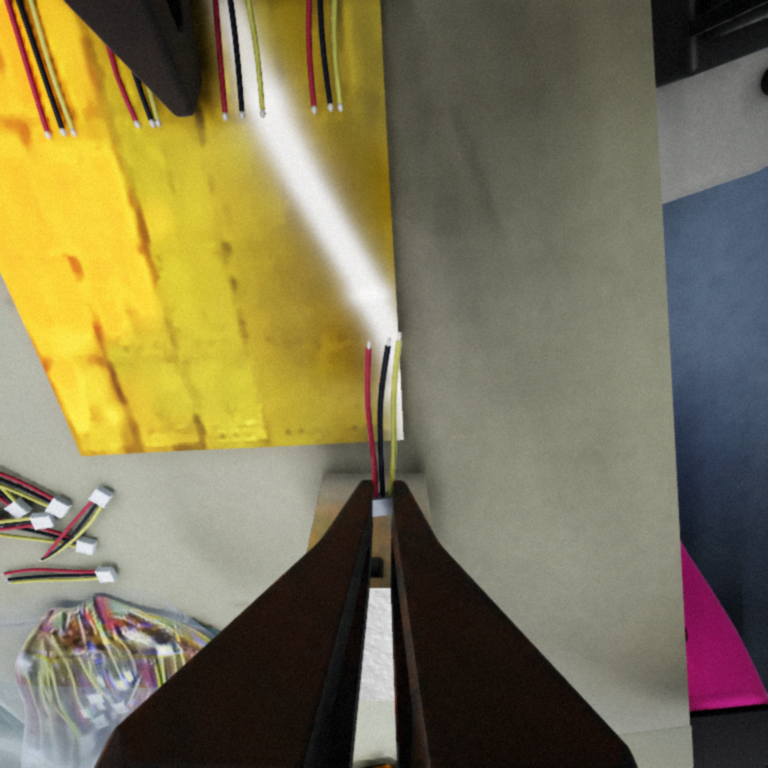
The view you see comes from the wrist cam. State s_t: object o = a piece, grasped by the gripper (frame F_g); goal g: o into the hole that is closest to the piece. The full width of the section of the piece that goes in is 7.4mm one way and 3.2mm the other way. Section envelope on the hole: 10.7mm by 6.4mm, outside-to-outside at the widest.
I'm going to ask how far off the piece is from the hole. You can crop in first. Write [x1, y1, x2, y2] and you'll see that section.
[300, 410, 510, 620]
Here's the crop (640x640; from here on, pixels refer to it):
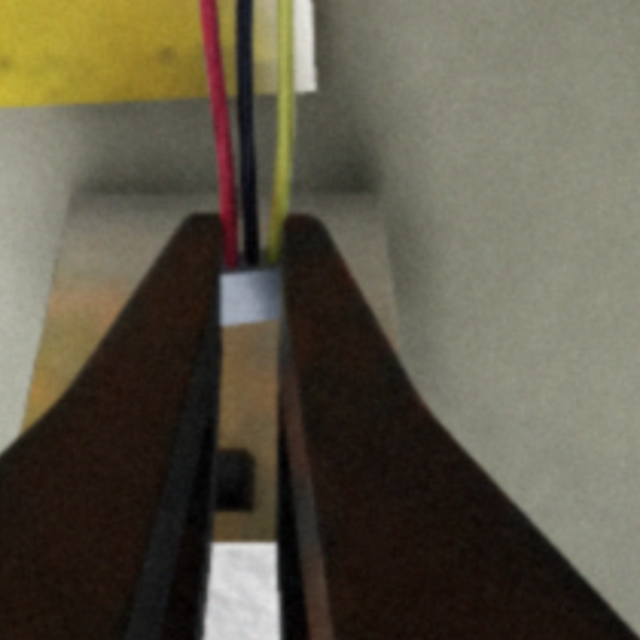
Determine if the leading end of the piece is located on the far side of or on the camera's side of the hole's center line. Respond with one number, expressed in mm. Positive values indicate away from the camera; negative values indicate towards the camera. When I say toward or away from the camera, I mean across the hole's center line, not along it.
0.1
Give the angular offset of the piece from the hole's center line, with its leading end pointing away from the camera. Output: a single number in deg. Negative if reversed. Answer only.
5
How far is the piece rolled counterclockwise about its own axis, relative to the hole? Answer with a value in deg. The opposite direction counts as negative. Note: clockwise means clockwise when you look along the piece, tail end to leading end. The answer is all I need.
10
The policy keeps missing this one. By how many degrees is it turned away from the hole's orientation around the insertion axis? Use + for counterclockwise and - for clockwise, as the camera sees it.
10°
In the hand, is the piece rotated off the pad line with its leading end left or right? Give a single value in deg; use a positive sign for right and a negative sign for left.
0
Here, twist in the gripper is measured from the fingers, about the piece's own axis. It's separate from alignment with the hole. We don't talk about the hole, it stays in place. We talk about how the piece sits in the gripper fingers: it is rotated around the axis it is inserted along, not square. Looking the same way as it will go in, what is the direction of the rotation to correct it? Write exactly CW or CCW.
CW
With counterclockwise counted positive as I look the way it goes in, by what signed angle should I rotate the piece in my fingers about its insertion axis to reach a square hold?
-11°
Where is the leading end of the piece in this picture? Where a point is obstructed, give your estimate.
(251, 313)
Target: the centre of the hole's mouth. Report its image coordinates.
(189, 479)
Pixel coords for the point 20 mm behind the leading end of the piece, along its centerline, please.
(253, 135)
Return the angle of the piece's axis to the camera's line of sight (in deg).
43
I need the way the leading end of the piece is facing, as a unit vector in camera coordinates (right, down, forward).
[-0.01, 0.87, 0.50]
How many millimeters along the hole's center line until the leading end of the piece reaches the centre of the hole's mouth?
19.9 mm
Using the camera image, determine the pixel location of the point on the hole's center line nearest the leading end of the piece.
(183, 316)
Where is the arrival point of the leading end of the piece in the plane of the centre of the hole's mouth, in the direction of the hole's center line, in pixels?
(252, 476)
